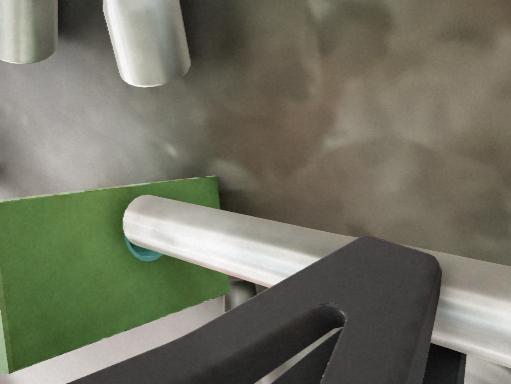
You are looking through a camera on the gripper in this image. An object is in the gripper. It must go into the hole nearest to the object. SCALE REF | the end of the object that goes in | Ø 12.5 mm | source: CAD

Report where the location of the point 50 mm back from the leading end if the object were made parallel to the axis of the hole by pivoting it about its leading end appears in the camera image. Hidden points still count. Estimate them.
(316, 210)
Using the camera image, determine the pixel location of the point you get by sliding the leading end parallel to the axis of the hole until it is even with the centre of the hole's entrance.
(131, 220)
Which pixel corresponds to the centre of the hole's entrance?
(148, 229)
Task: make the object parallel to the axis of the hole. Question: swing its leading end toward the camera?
yes
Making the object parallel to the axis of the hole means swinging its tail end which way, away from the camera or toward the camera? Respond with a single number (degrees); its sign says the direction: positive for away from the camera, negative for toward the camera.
7
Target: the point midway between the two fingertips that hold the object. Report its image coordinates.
(418, 277)
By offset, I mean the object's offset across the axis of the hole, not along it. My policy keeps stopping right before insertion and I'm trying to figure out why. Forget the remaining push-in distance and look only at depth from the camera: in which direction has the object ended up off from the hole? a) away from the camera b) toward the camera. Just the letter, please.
b
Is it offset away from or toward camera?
Toward
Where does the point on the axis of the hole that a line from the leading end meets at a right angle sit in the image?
(158, 228)
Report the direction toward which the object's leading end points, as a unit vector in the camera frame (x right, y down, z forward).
[-0.70, -0.12, 0.70]
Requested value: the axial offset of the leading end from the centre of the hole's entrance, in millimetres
4 mm
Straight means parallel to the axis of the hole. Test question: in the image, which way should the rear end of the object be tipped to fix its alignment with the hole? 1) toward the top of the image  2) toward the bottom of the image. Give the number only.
1
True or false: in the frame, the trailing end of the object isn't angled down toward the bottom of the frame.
False
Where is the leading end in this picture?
(141, 219)
